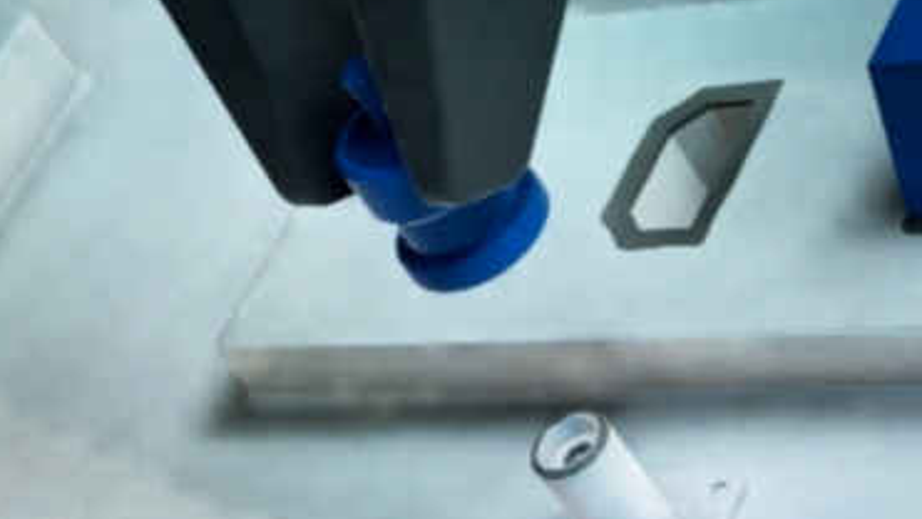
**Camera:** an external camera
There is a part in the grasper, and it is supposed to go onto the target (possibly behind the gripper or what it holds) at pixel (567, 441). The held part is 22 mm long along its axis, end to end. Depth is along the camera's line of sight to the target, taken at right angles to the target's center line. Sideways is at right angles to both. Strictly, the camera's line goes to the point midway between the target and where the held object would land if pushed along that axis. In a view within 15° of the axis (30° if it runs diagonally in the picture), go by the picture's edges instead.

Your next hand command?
Shift the part 4.8 mm to the left and 2.4 mm further from the camera. Then push it straight on.
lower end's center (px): (481, 237)
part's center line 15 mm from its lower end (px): (397, 121)
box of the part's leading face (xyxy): [411, 178, 553, 296]
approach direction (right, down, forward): [0.50, 0.67, 0.55]
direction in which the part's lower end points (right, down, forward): [0.50, 0.67, 0.55]
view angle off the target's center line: 53 deg
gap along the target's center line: 26.2 mm
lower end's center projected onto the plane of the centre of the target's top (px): (617, 424)
